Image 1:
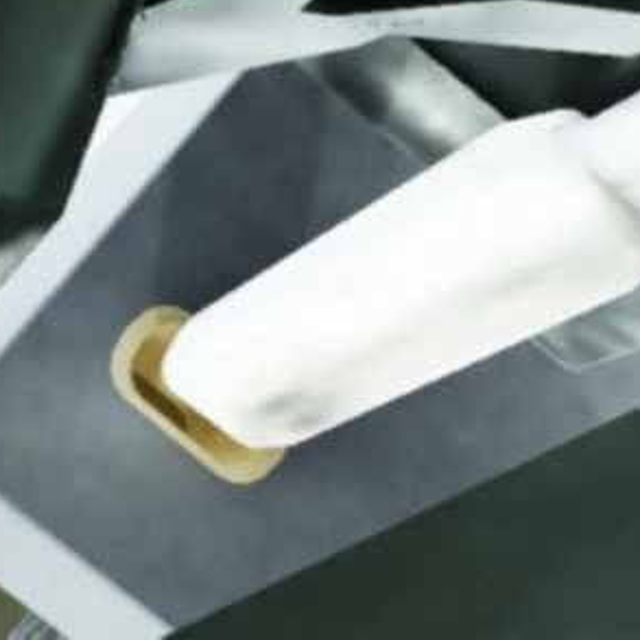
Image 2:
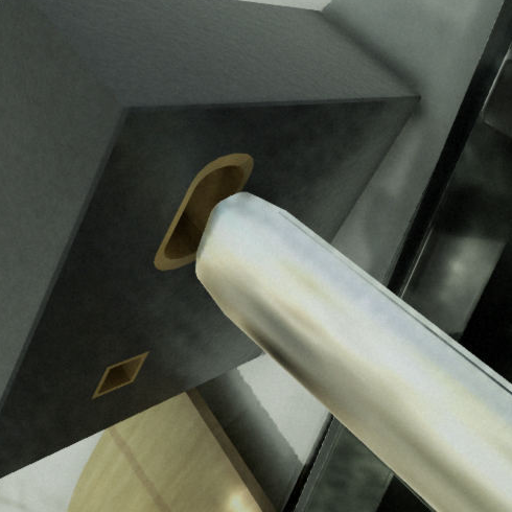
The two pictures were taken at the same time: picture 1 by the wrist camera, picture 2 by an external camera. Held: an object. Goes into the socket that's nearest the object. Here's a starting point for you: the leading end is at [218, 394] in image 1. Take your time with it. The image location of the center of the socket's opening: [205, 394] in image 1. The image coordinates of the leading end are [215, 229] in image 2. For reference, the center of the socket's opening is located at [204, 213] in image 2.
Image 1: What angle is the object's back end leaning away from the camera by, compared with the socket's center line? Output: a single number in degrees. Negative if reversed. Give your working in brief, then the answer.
Leading end at [218, 394]
50 mm back along its center line: [394, 298]
If it were straight, that would be at [430, 364]
The difference has a component of 26.2 px nearer to the camera
At about 8.52 px/mm, that's 26.2 / 8.52 = 3.1 mm
Its back end leans asin(3.1 / 50) = 4° that way, so its leading end points further from the camera
So: -4

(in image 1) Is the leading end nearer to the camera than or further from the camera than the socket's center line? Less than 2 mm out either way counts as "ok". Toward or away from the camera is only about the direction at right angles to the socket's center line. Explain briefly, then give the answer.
Image 1: leading end at [218, 394], socket at [205, 394]
Image 2: leading end at [215, 229], socket at [204, 213]
Let g be the gap along the axis, d the offset away from image 1's camera, and s the offset downward in image 1
s ≈ 0.2 mm
In image 1 it looks 1.6 mm out along the axis: 0.42 g + 0.91 d = 1.6
In image 2 it looks 3.1 mm out along the axis: 0.87 g + 0.49 d - 0.02 s = 3.1
Solving: g = 3.5 mm, d = 0.2 mm
So: ok

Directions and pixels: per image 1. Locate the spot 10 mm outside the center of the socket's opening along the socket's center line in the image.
[242, 389]

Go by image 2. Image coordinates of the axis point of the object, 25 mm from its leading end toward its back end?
[328, 323]

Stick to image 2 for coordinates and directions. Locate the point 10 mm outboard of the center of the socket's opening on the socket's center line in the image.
[239, 255]

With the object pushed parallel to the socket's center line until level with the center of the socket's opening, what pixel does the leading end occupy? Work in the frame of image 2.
[203, 214]

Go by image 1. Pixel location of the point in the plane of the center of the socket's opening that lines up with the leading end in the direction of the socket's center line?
[205, 396]
